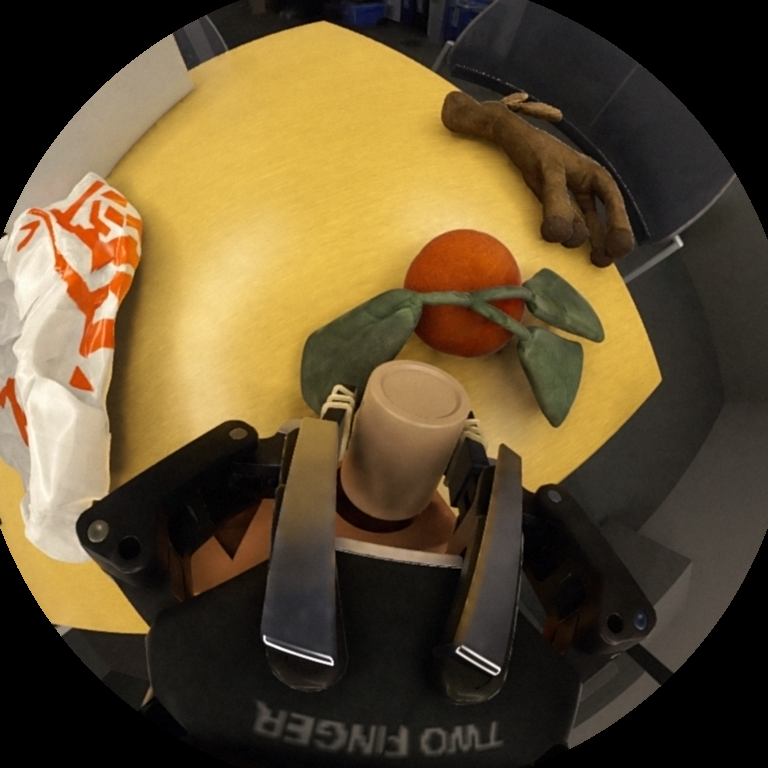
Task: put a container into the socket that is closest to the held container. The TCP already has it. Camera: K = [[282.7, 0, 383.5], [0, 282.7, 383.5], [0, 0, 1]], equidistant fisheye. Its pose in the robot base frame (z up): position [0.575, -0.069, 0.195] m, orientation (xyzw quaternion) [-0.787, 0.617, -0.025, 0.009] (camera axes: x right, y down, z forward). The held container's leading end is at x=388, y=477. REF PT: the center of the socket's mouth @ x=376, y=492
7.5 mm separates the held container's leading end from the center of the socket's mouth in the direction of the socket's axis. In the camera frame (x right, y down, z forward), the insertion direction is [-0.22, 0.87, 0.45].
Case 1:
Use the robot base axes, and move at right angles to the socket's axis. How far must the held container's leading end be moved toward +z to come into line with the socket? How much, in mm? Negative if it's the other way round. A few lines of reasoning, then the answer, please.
Move to the right ≈ -3.3 mm, along [-0.07, -0.99, 0.12]
Move away from the viewer ≈ -5.0 mm, along [0.49, -0.14, -0.86]
z: -3.3 × 0.12 + -5.0 × -0.86 = 3.9 mm
So: +3.9
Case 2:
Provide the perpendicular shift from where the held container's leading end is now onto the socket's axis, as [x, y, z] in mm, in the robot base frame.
[-2.2, 3.9, 3.9]
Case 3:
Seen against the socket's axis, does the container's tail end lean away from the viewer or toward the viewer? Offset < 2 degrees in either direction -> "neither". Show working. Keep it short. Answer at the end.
If it were straight, the container would be seen about 45° from end-on
It's seen about 36° from end-on
Its tail end leans 45 - 36 = 9° toward the viewer, so its leading end points away from the viewer
So: toward
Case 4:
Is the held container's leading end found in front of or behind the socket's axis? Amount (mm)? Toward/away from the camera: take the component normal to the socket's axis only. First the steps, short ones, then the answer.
Leading end at x=388, y=477, socket at x=376, y=492
Gap along the axis ≈ 7.5 mm
Pushed straight in, it lands at x=385, y=487
Its miss has a component of 7.5 px away from the viewer
Scale that way ≈ 1.51 px/mm
Offset = 7.5 / 1.51 = 5.0 mm
So: behind, 5.0 mm
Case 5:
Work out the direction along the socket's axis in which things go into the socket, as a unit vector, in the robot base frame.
[-0.87, 0.00, -0.49]
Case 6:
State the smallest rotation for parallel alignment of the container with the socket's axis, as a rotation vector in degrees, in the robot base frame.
[0, 9, 0]
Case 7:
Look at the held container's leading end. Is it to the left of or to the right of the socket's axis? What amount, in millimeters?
right, 3.3 mm
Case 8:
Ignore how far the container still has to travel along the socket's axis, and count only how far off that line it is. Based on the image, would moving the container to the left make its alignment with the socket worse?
No
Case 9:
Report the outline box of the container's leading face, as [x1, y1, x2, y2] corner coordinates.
[340, 441, 434, 520]
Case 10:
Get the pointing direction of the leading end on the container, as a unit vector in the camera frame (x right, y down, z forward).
[-0.20, 0.79, 0.59]
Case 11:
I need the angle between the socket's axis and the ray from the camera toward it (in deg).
42 degrees
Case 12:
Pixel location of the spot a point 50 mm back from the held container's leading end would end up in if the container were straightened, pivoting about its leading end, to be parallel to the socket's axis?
x=419, y=385
